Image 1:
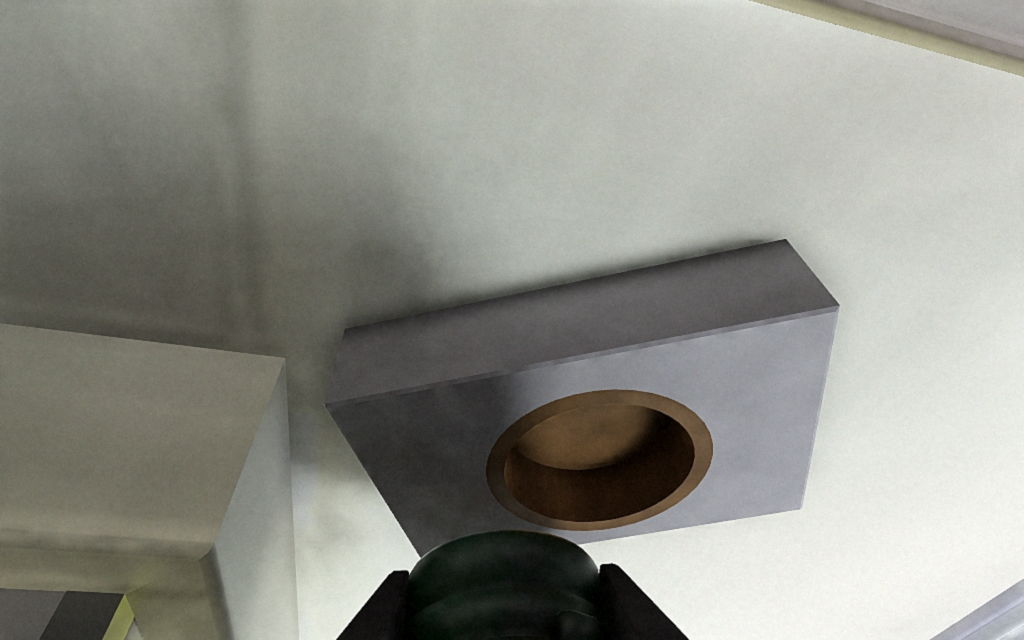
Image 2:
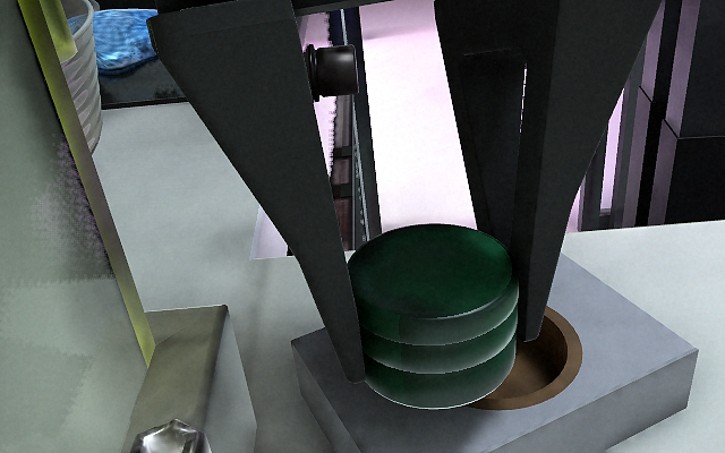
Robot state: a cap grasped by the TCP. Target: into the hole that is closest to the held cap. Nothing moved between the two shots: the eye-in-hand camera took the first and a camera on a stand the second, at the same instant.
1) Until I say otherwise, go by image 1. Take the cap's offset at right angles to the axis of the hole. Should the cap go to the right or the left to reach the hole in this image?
The right
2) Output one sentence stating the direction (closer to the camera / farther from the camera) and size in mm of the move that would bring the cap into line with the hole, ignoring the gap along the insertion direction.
Move it 10 mm closer to the camera.
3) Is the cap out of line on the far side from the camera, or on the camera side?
On the far side from the camera, 10 mm.
